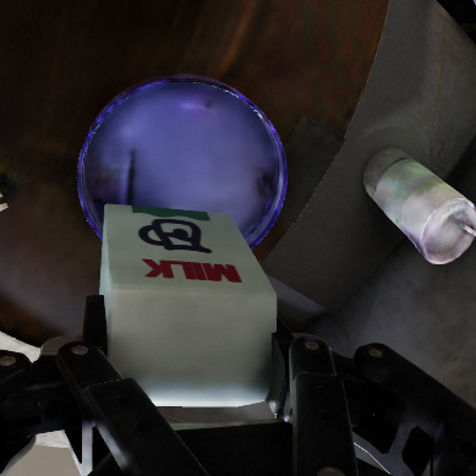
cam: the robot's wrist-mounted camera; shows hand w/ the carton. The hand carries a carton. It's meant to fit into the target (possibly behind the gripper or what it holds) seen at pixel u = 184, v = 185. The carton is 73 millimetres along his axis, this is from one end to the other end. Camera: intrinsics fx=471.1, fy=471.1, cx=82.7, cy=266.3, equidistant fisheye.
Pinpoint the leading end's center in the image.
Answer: (162, 262)
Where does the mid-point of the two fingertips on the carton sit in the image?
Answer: (172, 315)
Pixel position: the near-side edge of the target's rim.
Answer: (166, 82)
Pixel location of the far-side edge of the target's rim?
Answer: (196, 271)
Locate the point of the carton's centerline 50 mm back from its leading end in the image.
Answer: (178, 342)
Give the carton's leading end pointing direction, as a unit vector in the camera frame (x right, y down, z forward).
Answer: [0.03, -0.54, 0.84]
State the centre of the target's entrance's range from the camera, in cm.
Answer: 20.8 cm
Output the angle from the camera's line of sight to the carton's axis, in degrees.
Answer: 33°
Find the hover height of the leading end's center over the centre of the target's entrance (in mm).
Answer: 26.0 mm
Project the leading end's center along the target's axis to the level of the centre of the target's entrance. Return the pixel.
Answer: (159, 230)
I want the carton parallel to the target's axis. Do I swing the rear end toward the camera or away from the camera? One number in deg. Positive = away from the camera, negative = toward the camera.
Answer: +1
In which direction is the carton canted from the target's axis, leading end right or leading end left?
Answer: left
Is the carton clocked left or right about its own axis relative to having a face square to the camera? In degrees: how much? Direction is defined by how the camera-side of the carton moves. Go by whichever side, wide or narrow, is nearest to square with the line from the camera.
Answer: right, 19°
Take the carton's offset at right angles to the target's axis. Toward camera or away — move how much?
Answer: 20.5 mm toward the camera.
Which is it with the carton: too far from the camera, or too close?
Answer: Too far from the camera, 20.5 mm.
